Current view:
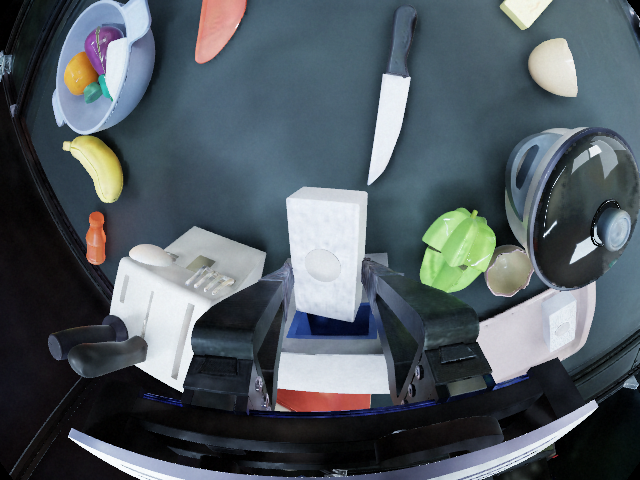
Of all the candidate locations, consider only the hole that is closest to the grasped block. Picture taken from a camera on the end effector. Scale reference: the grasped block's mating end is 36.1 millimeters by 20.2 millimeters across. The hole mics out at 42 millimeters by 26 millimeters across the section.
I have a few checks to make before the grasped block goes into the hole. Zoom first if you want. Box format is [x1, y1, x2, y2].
[200, 130, 450, 380]
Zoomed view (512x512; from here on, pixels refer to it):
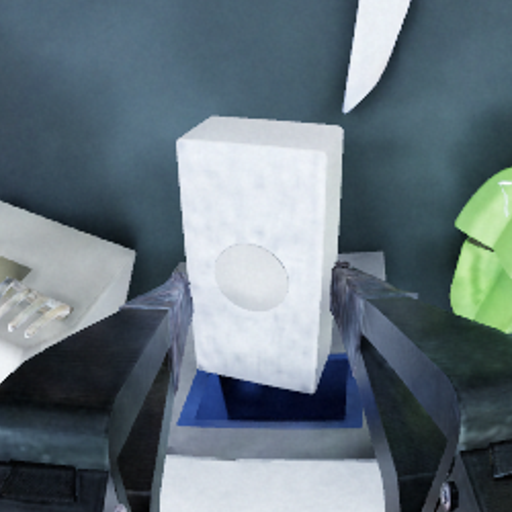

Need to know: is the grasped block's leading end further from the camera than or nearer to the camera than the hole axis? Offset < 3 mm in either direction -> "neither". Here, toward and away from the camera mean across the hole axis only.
Further

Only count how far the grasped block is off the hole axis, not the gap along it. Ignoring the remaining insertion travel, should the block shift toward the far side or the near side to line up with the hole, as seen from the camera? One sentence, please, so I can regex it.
It should shift toward the near side.

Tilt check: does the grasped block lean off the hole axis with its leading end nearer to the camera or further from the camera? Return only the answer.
Further

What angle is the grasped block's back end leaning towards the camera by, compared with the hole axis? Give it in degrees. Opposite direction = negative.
2.8

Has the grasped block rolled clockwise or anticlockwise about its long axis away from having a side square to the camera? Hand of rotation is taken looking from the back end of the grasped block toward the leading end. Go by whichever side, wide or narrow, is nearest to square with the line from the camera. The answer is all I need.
Clockwise

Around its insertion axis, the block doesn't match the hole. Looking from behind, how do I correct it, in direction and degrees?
Counter-clockwise by 9.4°

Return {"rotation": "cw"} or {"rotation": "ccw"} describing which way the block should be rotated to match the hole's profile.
{"rotation": "ccw"}

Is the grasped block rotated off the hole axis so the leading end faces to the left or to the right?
Left

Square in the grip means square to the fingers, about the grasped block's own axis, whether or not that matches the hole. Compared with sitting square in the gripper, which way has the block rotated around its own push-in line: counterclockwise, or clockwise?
It has rotated clockwise, by 20.3 degrees.

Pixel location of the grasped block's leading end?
(264, 361)

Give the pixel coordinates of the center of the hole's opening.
(274, 389)

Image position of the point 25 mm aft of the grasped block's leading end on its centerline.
(264, 293)

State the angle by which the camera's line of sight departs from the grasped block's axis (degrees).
48.7

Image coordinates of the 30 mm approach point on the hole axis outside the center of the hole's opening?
(259, 304)

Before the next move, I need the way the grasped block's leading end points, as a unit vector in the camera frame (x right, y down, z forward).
[0.03, 0.89, 0.46]

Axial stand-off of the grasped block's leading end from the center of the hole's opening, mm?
2.5 mm

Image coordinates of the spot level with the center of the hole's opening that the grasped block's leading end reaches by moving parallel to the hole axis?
(265, 367)
